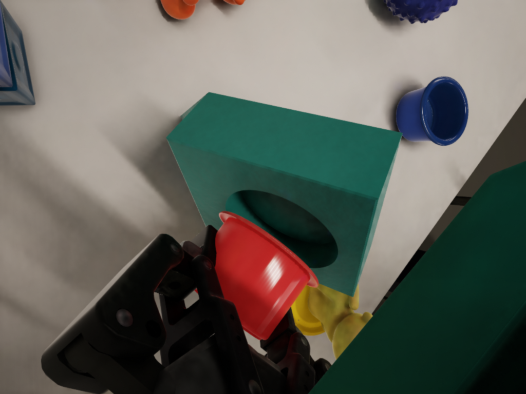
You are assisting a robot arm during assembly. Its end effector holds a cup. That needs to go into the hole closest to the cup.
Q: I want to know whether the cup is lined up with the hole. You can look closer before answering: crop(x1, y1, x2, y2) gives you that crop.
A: crop(170, 120, 380, 330)
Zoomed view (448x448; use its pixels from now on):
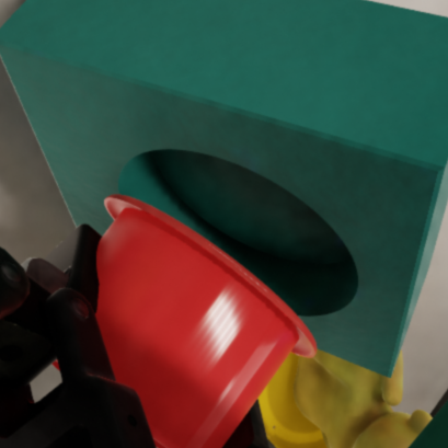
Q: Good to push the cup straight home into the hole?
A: No. Swing the cup's rear end 8° right and 15° to the near side, pivoting on its leading end. Then slide it straight in.
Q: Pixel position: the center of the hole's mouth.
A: (231,240)
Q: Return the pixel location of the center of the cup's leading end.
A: (211,271)
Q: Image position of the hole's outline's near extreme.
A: (265,177)
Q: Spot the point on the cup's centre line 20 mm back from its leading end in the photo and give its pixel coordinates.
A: (167,330)
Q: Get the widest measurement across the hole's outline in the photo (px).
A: 265
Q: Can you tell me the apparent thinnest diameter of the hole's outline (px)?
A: 122
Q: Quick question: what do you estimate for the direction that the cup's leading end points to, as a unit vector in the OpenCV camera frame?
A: [0.59, -0.76, 0.27]
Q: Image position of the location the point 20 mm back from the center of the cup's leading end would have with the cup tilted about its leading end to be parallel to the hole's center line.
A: (178,333)
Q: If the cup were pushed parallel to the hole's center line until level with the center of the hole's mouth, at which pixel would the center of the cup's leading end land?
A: (229,238)
